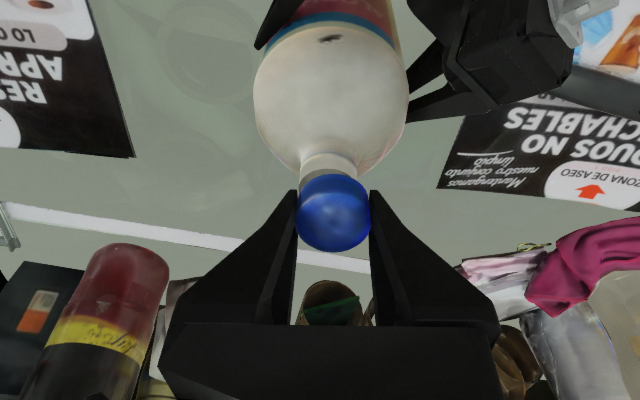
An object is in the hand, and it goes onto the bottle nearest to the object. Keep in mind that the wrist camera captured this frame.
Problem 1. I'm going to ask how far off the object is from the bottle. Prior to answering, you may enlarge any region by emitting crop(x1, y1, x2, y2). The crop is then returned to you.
crop(270, 150, 390, 270)
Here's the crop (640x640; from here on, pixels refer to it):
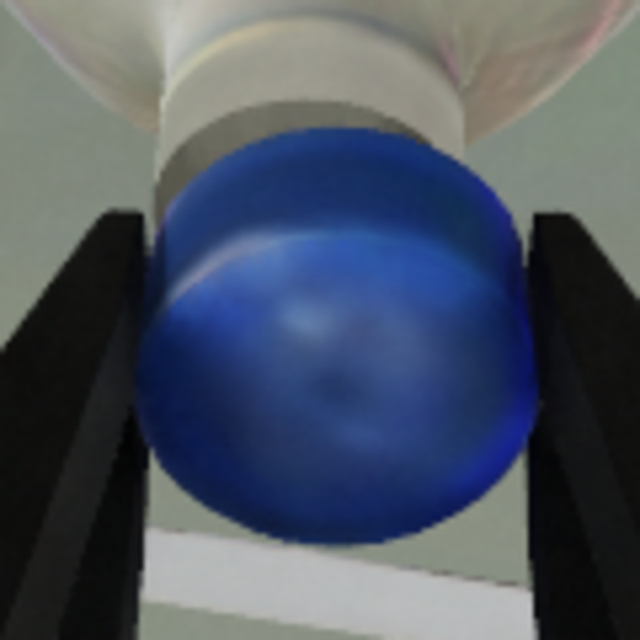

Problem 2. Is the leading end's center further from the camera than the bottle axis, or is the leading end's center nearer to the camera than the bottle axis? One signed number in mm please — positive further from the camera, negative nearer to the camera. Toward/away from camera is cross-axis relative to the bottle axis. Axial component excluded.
0

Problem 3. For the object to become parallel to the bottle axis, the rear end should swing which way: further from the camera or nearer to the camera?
Further

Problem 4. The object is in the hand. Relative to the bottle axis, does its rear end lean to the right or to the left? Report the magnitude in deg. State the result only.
0°

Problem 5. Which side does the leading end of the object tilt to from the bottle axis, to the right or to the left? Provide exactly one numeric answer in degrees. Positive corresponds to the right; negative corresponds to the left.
0

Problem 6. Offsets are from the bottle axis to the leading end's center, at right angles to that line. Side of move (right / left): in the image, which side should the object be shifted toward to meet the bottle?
Left

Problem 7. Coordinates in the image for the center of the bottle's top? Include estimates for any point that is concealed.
(308, 215)

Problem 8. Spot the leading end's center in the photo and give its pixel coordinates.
(336, 282)

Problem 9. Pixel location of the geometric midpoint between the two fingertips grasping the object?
(337, 274)

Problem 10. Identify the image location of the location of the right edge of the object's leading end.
(527, 286)

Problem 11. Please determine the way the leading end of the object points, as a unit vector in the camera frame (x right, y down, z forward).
[0.03, -0.62, 0.78]

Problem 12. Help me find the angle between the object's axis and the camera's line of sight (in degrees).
39°

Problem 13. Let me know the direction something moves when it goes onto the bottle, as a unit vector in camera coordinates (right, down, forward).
[0.03, -0.72, 0.69]

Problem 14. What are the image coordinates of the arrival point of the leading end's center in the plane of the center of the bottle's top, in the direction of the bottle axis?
(337, 214)

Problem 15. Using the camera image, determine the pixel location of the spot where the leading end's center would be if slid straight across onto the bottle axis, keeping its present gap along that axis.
(306, 283)

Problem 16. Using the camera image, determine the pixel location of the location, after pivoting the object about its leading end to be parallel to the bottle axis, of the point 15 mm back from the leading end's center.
(334, 438)

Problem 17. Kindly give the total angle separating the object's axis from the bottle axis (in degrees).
8°
